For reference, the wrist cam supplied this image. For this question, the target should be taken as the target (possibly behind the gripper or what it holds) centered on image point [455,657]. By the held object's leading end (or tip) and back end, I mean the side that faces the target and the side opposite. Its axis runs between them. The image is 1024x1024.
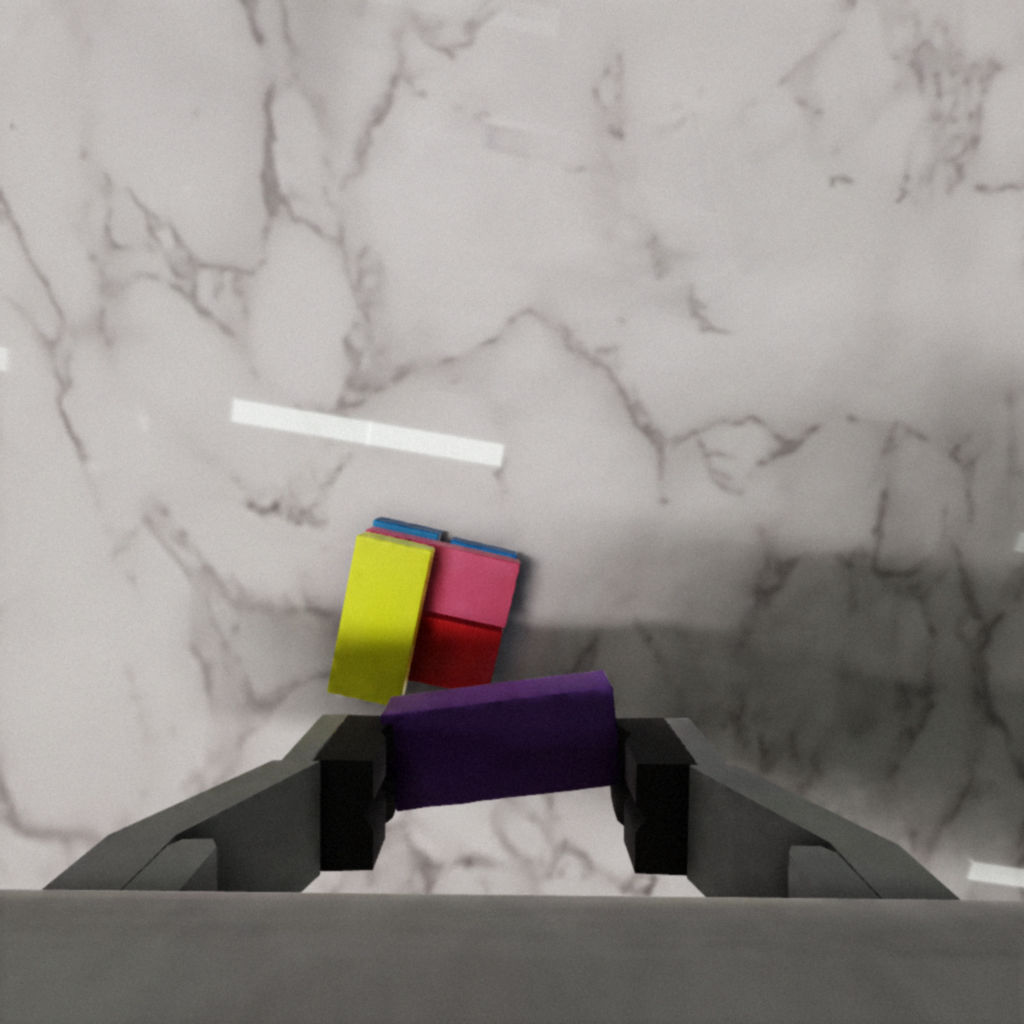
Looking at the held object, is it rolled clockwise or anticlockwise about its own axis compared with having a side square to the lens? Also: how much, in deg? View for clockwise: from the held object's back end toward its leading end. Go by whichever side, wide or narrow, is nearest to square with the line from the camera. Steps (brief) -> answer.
Across its leading end, its midline runs from (397, 741) to (609, 714)
Square to the camera, that would run from (395, 724) to (610, 730)
So it's rolled about 9° anticlockwise
Final answer: Anticlockwise, 9°
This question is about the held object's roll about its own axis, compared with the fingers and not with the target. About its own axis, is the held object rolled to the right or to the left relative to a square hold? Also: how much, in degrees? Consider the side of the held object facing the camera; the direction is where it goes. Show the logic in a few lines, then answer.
Across its leading end, its midline runs from (397, 741) to (609, 714)
Square in the fingers, that would run from (395, 726) to (610, 728)
So it's rolled about 8° to the left
Final answer: Left, 8°
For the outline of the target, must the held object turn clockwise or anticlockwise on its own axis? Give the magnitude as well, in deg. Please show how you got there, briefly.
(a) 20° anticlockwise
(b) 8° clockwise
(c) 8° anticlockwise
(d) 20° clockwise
Across its leading end, its midline runs from (397, 741) to (609, 714)
Matched to the target, that would run from (398, 705) to (607, 750)
So it's rolled about 20° anticlockwise
Final answer: d
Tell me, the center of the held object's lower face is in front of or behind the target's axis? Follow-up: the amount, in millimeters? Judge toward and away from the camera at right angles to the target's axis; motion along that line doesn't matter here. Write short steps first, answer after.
Leading end at (503, 727), target at (455, 657)
Gap along the axis ≈ 32.5 mm
Pushed straight on, it lands at (504, 656)
Its miss has a component of 7.6 px toward the viewer
Scale that way ≈ 3.45 px/mm
Offset = 7.6 / 3.45 = 2.2 mm
Final answer: In front, 2.2 mm
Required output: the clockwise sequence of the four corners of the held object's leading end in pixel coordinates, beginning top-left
(389, 695), (604, 668), (615, 759), (404, 785)
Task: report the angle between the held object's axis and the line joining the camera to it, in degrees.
33°
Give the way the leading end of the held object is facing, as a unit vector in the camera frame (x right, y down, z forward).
[0.00, -0.10, 0.99]
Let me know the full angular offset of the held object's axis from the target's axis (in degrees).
1°
